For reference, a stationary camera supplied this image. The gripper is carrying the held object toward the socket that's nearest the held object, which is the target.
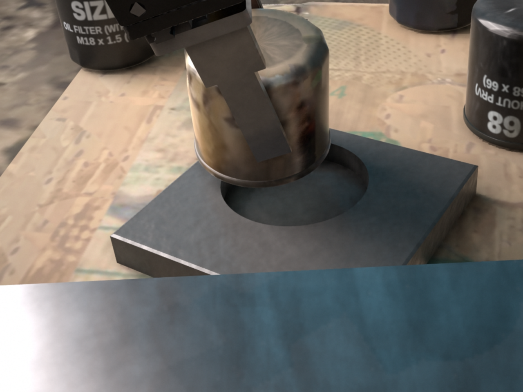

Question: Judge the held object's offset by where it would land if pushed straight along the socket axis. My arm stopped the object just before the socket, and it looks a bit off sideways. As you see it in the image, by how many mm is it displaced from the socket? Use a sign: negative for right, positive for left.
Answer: +14 mm
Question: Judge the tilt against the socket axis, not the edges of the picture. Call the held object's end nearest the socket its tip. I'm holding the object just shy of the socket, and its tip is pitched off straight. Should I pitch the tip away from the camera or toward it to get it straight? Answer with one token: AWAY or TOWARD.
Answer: TOWARD
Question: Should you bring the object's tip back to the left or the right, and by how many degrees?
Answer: The right, 1.8°
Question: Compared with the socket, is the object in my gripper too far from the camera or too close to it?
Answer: It's too far from the camera.
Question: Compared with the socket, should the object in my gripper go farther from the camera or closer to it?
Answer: It should go closer to the camera.
